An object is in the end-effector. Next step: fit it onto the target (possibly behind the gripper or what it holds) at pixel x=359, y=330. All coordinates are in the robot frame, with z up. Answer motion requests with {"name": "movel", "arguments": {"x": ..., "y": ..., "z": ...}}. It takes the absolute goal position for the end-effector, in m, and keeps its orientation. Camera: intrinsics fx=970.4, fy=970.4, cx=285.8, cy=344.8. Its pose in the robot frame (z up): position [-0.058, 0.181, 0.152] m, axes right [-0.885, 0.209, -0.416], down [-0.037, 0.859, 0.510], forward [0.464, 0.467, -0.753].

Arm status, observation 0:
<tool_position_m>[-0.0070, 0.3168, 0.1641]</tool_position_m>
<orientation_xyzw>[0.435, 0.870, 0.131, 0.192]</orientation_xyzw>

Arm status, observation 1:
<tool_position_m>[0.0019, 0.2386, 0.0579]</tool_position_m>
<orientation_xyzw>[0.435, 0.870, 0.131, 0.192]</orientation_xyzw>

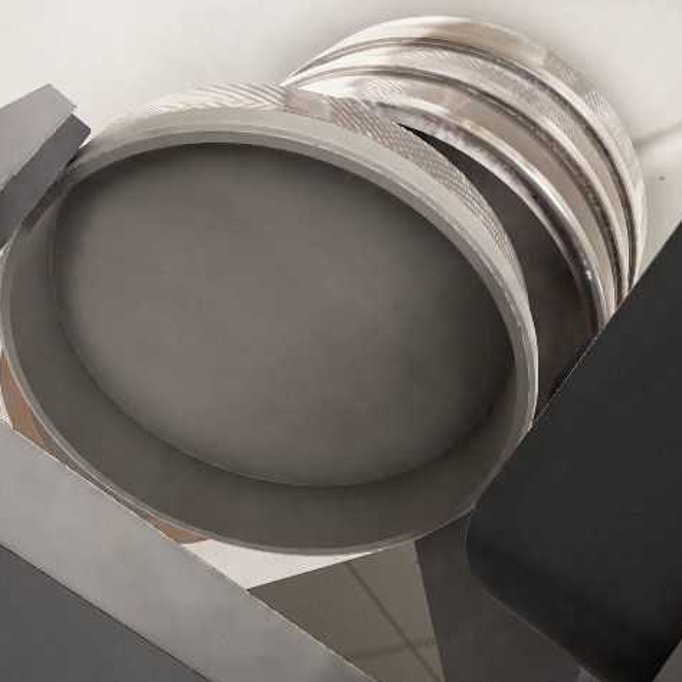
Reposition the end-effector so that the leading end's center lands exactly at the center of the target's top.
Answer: {"name": "movel", "arguments": {"x": -0.0045, "y": 0.2467, "z": 0.0473}}
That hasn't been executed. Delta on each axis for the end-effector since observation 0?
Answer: [0.0089, -0.0782, -0.1062]
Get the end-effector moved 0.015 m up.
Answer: {"name": "movel", "arguments": {"x": 0.0019, "y": 0.2386, "z": 0.0729}}
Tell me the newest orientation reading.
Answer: [0.435, 0.870, 0.131, 0.192]
